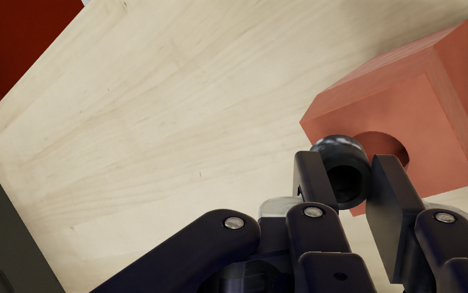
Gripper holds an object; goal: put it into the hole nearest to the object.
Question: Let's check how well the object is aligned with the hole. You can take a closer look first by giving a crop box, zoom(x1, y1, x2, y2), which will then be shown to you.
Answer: zoom(258, 40, 468, 250)
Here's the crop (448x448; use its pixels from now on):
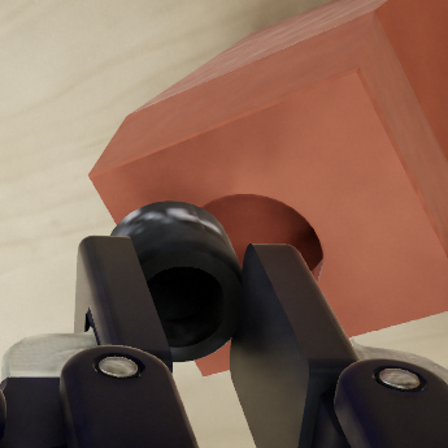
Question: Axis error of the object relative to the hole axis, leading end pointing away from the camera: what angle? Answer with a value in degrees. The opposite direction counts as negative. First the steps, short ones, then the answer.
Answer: Leading end at [166, 260]
10 mm back along its center line: [174, 287]
If it were straight, that would be at [151, 292]
The difference has a component of 11.1 px closer to the camera
At about 5.45 px/mm, that's 11.1 / 5.45 = 2.0 mm
Its back end leans asin(2.0 / 10) = 12° that way, so its leading end points farther from the camera
Answer: 12
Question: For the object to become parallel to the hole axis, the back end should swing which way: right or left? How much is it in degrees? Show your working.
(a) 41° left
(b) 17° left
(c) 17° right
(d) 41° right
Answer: Leading end at [166, 260]
10 mm back along its center line: [174, 287]
If it were straight, that would be at [151, 292]
The difference has a component of 19.6 px right
At about 6.7 px/mm, that's 19.6 / 6.7 = 2.9 mm
Its back end leans asin(2.9 / 10) = 17° that way, so its leading end points left
Answer: b
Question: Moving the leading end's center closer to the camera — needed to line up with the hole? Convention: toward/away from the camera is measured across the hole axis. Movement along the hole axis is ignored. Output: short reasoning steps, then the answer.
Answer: Leading end at [166, 260], hole at [249, 256]
Gap along the axis ≈ 13.4 mm
Pushed straight in, it lands at [184, 220]
Its miss has a component of 9.9 px closer to the camera
Scale that way ≈ 5.13 px/mm
Offset = 9.9 / 5.13 = 1.9 mm
Answer: no
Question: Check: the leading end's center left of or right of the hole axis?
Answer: left
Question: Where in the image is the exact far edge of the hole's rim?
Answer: [226, 310]
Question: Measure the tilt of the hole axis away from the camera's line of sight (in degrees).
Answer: 31
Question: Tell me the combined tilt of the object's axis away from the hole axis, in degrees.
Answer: 21
